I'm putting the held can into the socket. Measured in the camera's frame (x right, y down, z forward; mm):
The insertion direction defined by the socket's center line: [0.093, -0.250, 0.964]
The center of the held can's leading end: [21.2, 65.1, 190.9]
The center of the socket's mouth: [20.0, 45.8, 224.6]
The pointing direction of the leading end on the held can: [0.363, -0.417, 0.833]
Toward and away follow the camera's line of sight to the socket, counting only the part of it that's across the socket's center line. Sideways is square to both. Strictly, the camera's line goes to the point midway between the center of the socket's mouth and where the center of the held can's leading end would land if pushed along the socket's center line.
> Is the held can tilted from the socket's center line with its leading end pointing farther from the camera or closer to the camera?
closer
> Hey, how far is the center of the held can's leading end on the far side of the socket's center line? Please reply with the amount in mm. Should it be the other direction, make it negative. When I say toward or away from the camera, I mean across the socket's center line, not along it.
+10.4
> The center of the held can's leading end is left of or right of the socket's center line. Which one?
right
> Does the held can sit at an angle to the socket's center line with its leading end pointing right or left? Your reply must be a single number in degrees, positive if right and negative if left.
+16
